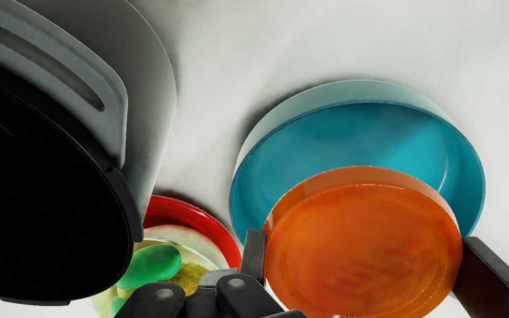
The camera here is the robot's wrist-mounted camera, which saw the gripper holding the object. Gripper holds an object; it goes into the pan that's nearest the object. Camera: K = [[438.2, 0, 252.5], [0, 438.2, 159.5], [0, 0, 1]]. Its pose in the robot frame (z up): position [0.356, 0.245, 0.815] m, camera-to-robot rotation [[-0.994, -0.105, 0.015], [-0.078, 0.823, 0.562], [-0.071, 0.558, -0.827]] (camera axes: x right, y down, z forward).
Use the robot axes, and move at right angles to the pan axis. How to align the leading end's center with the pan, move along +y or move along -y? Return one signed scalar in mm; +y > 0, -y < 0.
+13.5
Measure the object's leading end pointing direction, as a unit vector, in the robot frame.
[0.01, 0.08, -1.00]
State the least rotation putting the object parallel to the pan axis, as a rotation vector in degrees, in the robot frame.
[-5, 1, 0]
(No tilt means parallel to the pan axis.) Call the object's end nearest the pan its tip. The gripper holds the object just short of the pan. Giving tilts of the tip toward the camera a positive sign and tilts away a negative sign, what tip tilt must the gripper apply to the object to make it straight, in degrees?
+4.4°
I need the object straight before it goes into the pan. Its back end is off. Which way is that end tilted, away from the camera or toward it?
Toward the camera.
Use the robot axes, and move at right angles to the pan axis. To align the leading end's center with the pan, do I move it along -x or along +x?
-x
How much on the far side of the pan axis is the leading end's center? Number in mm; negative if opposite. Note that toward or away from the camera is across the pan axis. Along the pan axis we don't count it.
-14.7
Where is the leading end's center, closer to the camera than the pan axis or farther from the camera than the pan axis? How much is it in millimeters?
closer, 14.7 mm
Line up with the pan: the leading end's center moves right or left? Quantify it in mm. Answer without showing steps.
right, 1.1 mm
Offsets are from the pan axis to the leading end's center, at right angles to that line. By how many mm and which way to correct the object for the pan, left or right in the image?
1.1 mm right
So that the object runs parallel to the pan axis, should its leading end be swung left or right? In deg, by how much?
right, 2.2°
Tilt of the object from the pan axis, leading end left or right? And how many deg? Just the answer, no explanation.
left, 2.2°
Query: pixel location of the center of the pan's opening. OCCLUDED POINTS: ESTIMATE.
(352, 210)
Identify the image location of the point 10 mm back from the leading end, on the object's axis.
(359, 264)
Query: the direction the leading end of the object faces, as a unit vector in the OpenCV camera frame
[0.05, -0.49, 0.87]
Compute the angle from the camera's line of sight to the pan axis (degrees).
41.0°
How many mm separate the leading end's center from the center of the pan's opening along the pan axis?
36.9 mm
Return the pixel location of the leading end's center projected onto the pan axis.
(362, 272)
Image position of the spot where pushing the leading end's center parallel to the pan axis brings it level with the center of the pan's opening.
(345, 186)
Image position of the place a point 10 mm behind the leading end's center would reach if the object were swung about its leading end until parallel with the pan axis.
(358, 266)
